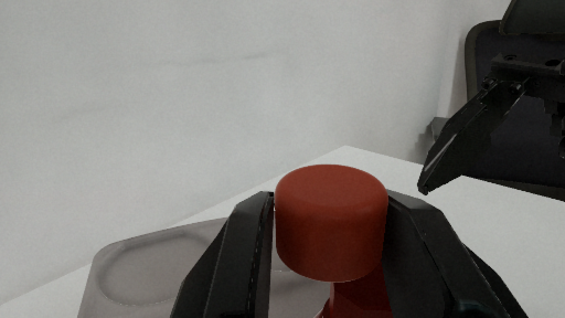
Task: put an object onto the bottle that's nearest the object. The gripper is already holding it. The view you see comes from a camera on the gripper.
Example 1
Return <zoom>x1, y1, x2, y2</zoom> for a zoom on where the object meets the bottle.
<zoom>190, 38, 470, 318</zoom>
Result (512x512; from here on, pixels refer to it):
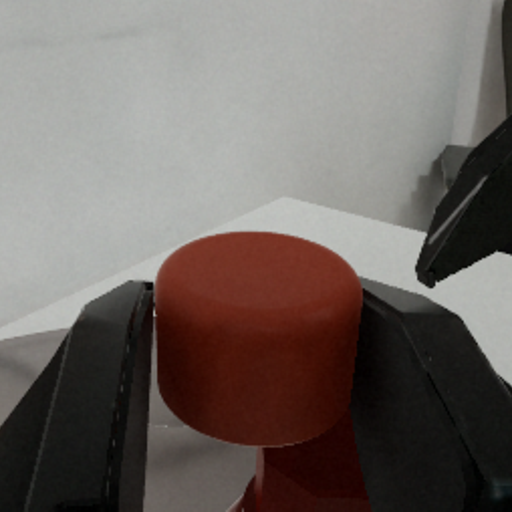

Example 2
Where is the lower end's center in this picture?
[252, 379]

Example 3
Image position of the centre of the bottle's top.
[335, 440]

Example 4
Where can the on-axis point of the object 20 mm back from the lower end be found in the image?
[257, 268]

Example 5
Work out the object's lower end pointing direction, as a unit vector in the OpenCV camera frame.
[0.02, 0.92, 0.40]

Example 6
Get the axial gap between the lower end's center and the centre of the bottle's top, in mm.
8.9 mm

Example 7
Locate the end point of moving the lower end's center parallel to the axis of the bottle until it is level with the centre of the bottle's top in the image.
[250, 424]

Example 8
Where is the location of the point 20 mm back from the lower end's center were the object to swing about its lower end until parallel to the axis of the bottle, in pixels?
[258, 267]

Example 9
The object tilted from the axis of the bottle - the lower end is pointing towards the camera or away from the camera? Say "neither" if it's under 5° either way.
neither

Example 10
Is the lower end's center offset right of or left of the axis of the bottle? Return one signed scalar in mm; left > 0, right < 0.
+13.7
